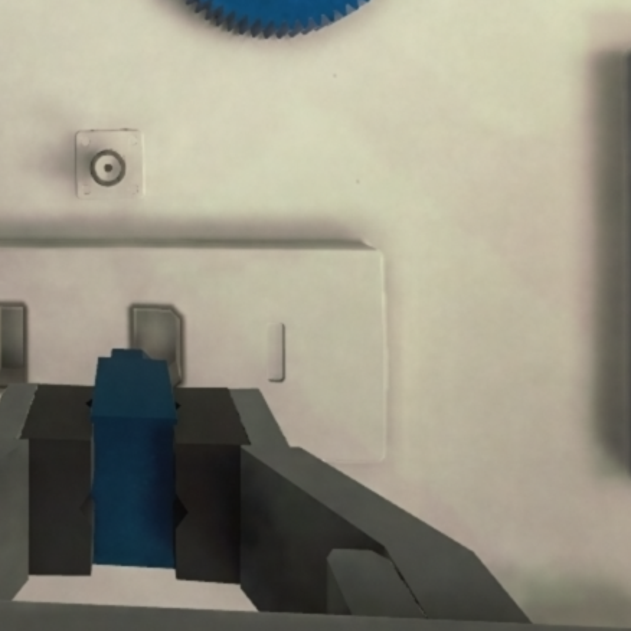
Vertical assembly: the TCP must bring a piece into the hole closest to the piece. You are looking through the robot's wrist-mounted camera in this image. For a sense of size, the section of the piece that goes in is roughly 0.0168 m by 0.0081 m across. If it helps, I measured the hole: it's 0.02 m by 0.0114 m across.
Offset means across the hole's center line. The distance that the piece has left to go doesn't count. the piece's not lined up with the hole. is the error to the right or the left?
to the left
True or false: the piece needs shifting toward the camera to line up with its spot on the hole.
False
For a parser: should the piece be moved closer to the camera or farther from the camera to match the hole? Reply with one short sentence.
It should be moved farther from the camera.
